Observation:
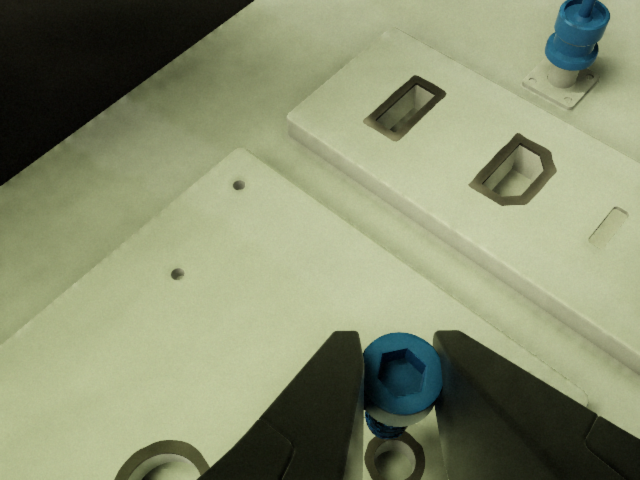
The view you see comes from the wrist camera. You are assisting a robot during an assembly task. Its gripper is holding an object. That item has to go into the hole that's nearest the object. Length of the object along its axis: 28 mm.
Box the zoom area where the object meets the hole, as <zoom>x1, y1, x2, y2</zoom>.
<zoom>280, 310, 450, 480</zoom>
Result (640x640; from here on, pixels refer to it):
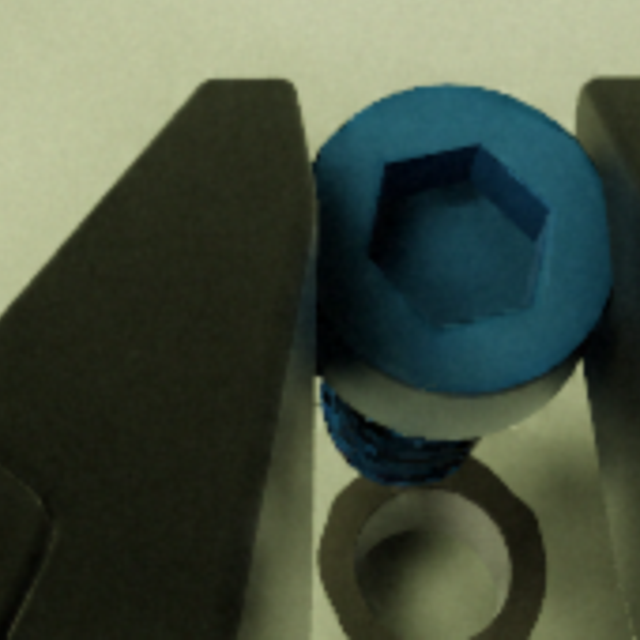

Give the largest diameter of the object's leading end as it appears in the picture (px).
172 px

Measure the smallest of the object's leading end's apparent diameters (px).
163 px

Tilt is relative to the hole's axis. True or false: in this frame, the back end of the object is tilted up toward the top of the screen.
False

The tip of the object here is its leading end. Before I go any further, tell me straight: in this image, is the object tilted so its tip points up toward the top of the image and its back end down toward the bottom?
Yes

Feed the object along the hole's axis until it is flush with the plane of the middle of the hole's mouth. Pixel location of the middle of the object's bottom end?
(386, 511)

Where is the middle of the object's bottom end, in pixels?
(402, 402)

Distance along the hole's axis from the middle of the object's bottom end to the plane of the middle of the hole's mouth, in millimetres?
Unclear from nearly end-on: probably 16 to 32 mm. A side view would settle it.

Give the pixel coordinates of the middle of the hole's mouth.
(432, 564)

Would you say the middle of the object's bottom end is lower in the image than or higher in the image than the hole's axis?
Higher

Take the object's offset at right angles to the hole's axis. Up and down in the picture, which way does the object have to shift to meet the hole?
Down

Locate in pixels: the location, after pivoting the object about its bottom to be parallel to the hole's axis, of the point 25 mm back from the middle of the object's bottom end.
(429, 221)

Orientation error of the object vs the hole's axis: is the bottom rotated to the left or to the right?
Left

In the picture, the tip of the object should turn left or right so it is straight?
right
